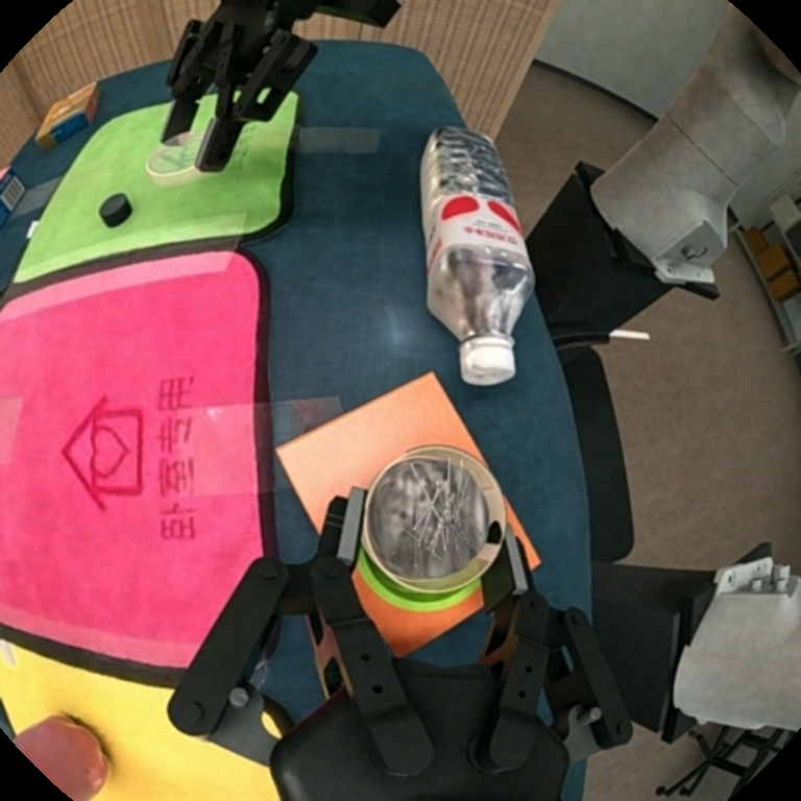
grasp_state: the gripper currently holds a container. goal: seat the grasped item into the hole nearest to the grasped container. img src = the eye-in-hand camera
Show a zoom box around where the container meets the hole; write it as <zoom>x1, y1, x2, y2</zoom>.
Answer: <zoom>300, 400, 570, 670</zoom>
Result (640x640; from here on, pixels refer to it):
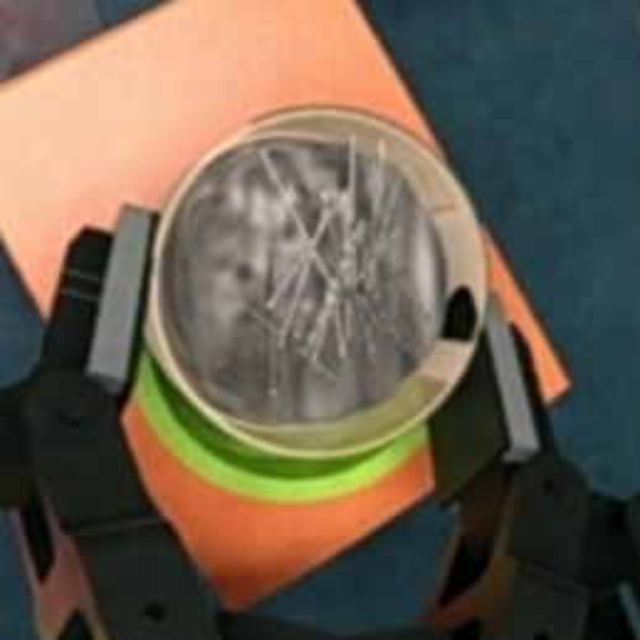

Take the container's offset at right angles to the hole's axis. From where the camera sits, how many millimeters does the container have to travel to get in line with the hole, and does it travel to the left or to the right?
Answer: 5 mm, to the right

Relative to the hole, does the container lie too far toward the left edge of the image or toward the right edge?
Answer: It lies too far toward the left edge.

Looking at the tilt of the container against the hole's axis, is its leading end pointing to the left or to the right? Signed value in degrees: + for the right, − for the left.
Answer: -1.8

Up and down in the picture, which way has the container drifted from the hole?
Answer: Up

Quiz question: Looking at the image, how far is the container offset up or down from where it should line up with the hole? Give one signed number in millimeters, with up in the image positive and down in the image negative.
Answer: +10 mm

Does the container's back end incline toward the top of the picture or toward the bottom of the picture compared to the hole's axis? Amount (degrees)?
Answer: up, 1.0 deg
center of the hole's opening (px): (305, 331)
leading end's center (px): (288, 281)
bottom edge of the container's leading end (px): (289, 431)
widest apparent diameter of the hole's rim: 307 px
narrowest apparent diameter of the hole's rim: 295 px
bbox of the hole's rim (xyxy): [148, 177, 449, 480]
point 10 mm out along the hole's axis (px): (319, 335)
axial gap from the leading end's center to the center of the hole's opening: 5 mm
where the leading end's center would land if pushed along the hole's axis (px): (283, 281)
